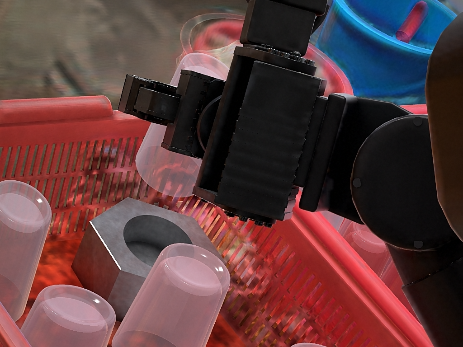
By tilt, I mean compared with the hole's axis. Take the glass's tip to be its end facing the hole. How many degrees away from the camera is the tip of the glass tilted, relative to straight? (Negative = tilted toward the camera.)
2°
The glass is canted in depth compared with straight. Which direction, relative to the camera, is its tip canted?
Away from the camera
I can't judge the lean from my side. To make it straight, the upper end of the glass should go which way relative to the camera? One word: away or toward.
away
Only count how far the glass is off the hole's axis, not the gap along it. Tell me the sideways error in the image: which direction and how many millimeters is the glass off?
Left, 14 mm
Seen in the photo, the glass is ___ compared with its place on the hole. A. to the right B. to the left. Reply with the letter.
B
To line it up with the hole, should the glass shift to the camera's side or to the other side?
the camera's side
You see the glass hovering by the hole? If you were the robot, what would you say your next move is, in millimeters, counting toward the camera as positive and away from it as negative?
+17 mm
